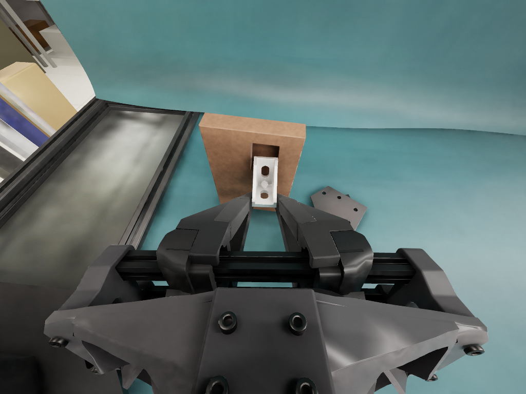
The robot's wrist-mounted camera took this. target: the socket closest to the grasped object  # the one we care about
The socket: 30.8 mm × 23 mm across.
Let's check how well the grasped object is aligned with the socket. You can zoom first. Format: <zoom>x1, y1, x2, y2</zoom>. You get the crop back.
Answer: <zoom>210, 110, 320, 220</zoom>
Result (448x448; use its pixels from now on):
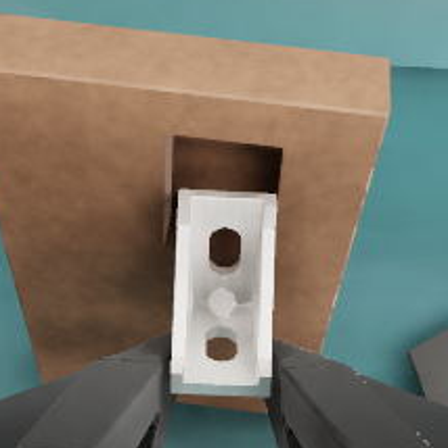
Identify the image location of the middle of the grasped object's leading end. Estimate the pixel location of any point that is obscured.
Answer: (224,252)
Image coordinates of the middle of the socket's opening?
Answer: (220,201)
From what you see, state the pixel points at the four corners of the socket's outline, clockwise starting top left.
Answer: (162,133), (286,148), (269,259), (164,246)
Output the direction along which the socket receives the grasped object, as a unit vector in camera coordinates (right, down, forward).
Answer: [0.12, -0.82, 0.55]
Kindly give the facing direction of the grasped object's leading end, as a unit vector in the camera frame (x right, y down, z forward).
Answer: [0.02, -0.64, 0.77]
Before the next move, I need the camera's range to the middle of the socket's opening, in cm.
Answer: 15.5 cm
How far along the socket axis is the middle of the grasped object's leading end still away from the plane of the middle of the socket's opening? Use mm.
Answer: 6.6 mm
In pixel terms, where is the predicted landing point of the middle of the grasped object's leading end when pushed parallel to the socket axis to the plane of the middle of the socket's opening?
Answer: (227,228)
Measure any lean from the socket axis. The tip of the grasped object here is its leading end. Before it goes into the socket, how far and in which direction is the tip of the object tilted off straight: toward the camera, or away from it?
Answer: 17° away from the camera
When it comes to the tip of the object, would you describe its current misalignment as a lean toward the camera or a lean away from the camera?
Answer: Away
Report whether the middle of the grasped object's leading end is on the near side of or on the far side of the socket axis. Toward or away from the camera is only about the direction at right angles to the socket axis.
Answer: far side
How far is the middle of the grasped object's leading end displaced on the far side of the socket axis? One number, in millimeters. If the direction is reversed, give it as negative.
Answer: +7.4
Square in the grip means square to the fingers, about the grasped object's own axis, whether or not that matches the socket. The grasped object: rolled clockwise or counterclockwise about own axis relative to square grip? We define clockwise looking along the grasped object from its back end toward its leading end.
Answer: clockwise
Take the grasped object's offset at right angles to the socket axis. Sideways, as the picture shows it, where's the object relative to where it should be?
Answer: Too far right
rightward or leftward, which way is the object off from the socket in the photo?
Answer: rightward
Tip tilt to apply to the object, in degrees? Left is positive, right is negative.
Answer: -4°
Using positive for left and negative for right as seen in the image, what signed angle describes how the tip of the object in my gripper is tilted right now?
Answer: 4°
